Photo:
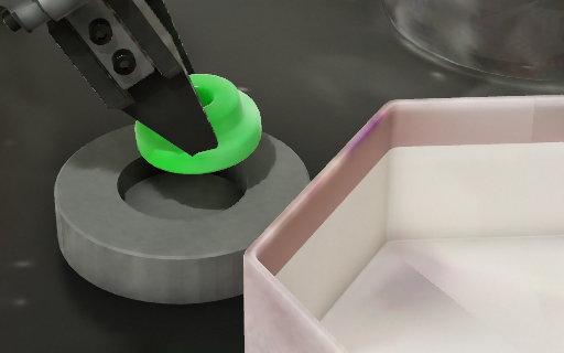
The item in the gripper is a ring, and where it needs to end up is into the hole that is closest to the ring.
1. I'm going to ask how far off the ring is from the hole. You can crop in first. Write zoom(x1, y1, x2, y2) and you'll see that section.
zoom(40, 0, 330, 290)
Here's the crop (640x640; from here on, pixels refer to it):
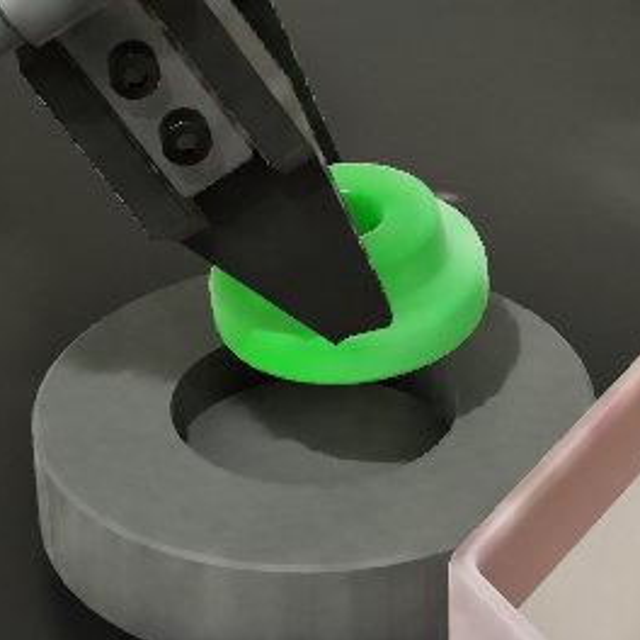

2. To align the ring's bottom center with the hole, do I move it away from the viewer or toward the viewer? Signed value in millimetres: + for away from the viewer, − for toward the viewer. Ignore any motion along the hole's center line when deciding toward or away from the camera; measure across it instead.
+0.5

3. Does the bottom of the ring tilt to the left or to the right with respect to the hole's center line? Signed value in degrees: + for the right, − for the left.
+4.1

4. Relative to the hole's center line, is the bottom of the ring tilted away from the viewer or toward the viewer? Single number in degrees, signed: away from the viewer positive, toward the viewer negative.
+2.9

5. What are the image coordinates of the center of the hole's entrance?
[314, 402]

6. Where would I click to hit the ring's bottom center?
[351, 305]

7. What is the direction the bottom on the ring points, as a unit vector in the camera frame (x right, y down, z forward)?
[0.06, 0.80, 0.59]

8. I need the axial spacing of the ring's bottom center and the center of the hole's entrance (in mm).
14.0

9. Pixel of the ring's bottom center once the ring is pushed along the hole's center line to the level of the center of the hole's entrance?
[354, 403]

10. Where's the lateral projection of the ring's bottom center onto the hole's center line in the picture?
[311, 303]
